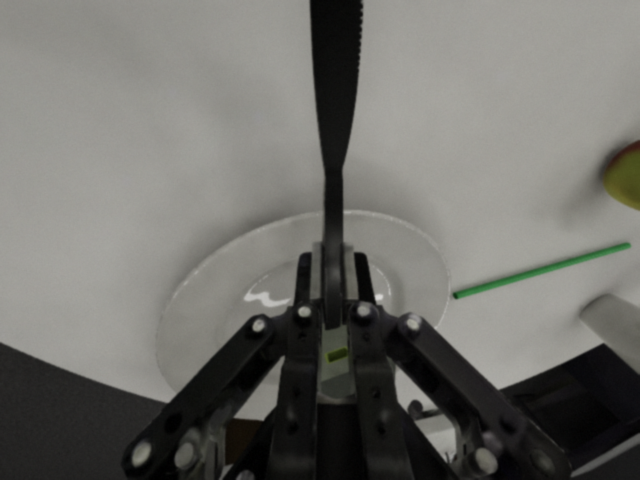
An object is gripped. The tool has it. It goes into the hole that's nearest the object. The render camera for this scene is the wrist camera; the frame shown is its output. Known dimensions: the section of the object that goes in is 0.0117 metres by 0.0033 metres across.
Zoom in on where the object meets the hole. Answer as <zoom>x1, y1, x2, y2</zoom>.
<zoom>280, 280, 380, 380</zoom>
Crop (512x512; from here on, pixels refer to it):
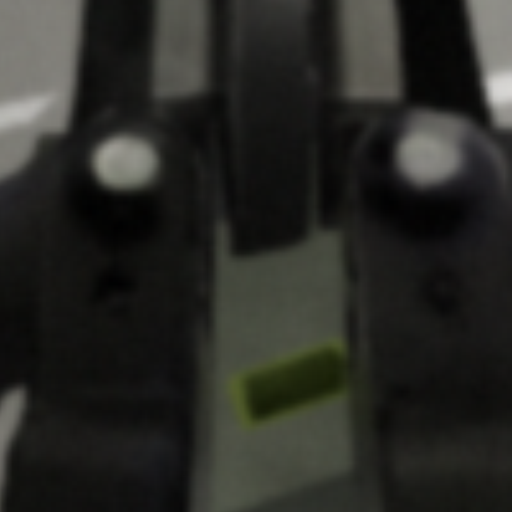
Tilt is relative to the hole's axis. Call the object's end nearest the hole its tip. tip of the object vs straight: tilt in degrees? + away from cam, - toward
+2°
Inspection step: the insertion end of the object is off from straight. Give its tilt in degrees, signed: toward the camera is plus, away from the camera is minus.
-2°
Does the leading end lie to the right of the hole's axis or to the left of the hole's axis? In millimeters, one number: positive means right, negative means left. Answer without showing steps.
-0.1
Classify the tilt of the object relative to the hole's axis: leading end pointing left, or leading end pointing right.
Left
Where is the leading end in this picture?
[267, 242]
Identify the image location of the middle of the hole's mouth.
[295, 383]
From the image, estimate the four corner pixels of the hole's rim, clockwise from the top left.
[238, 379], [335, 344], [353, 387], [252, 423]
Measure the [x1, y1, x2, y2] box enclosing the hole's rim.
[238, 344, 353, 423]
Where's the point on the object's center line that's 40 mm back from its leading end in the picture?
[267, 37]
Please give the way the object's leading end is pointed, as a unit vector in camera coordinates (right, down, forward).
[0.03, 0.80, 0.60]
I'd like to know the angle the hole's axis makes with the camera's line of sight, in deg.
31°
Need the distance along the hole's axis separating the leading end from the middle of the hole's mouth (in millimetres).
34.4 mm
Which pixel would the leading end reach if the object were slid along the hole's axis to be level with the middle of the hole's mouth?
[294, 382]
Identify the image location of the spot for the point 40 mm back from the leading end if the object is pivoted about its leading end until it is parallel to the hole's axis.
[227, 34]
